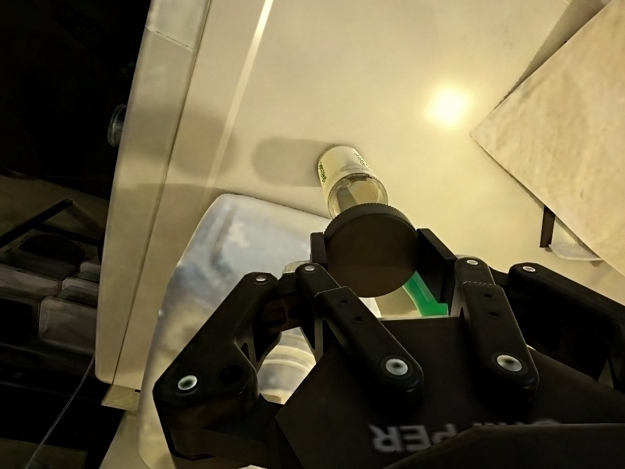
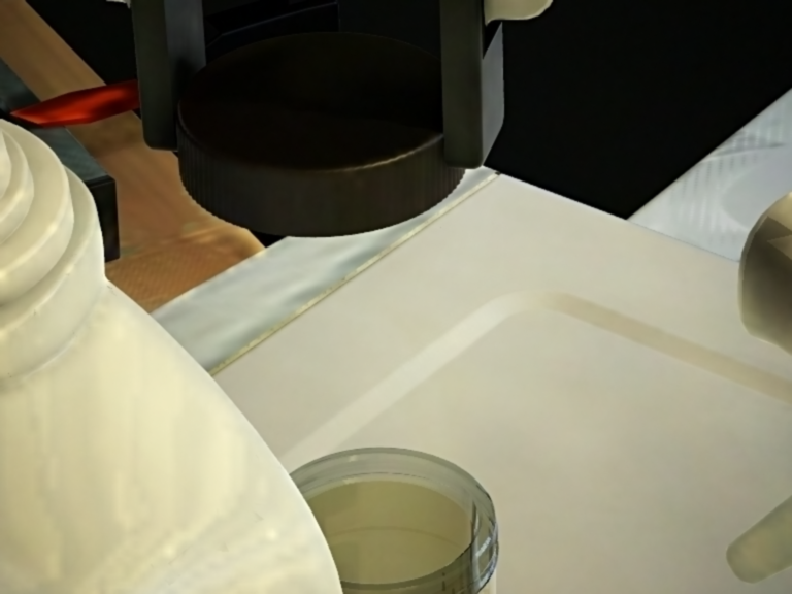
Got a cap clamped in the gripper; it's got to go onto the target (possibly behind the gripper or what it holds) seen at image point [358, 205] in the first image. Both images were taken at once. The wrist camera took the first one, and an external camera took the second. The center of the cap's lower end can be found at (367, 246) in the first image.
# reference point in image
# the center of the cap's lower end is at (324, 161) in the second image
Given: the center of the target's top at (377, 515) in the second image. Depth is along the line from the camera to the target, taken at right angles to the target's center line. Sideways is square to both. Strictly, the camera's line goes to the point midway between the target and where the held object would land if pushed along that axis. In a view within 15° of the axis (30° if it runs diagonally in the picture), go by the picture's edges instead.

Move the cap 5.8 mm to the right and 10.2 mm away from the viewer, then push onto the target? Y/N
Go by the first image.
Yes. It's already straight, so go ahead.
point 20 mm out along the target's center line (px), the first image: (364, 216)
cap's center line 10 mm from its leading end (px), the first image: (371, 256)
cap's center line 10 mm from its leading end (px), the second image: (321, 112)
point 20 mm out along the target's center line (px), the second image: (375, 430)
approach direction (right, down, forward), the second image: [0.02, 0.83, 0.55]
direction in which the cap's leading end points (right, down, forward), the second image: [0.03, 0.83, 0.55]
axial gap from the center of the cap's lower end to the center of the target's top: 72.9 mm
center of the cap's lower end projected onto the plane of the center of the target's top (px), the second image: (336, 488)
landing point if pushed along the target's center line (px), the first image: (346, 197)
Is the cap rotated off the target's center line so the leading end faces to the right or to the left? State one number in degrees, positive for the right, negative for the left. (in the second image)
0.8
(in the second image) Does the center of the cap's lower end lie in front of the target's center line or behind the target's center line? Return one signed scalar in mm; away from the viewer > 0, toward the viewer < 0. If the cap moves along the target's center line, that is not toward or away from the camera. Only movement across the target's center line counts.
9.0
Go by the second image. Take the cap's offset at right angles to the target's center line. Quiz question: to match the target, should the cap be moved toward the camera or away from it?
Toward it
